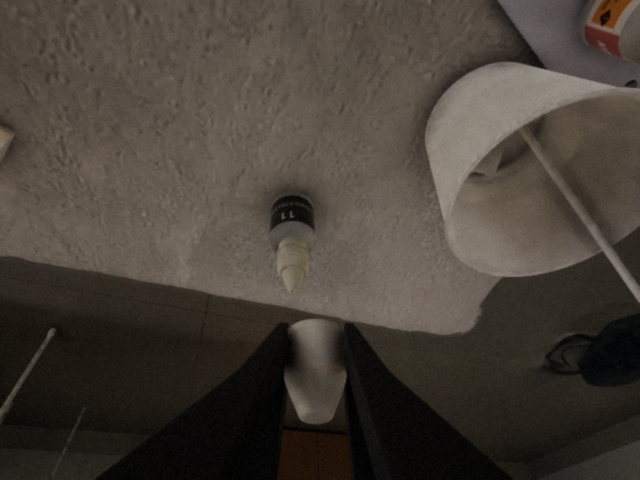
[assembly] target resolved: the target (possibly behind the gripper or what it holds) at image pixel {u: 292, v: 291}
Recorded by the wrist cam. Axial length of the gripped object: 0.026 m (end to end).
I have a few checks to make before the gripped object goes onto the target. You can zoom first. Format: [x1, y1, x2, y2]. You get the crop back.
[200, 220, 450, 470]
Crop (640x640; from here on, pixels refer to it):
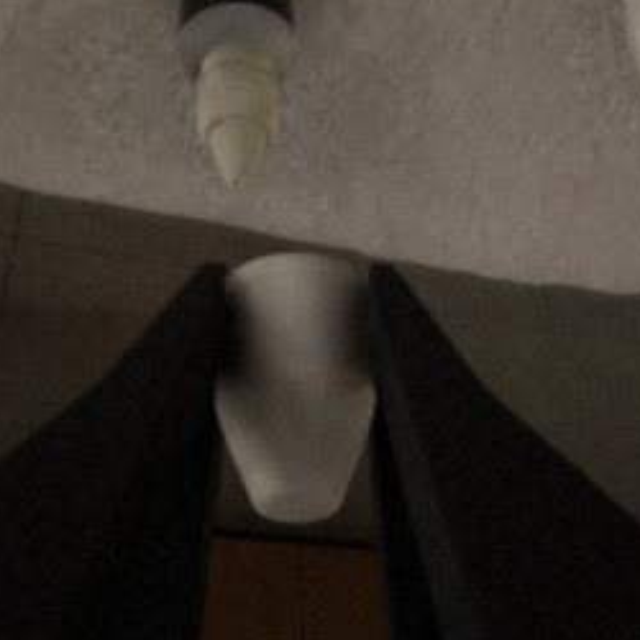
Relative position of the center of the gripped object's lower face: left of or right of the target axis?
Right
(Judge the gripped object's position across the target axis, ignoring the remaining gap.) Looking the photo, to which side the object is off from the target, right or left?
Right
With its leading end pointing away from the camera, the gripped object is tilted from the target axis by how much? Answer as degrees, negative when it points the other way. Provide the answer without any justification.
-1
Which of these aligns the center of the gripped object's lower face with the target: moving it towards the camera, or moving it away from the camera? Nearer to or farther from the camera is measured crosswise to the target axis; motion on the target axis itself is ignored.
Away
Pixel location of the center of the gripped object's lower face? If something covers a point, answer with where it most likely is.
(293, 295)
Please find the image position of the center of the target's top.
(238, 182)
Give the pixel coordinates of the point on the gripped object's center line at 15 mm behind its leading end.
(295, 410)
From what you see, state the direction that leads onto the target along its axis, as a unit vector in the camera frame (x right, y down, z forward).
[-0.03, -0.67, 0.74]
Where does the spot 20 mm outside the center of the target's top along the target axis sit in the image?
(234, 294)
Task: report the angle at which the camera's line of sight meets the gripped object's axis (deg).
58
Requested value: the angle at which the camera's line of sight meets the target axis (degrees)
50
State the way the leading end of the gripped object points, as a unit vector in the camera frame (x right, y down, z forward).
[-0.03, -0.67, 0.74]
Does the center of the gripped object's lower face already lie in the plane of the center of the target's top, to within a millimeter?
No
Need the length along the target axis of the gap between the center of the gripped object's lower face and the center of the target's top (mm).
26.2
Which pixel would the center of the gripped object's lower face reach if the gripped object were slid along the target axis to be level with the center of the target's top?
(289, 142)
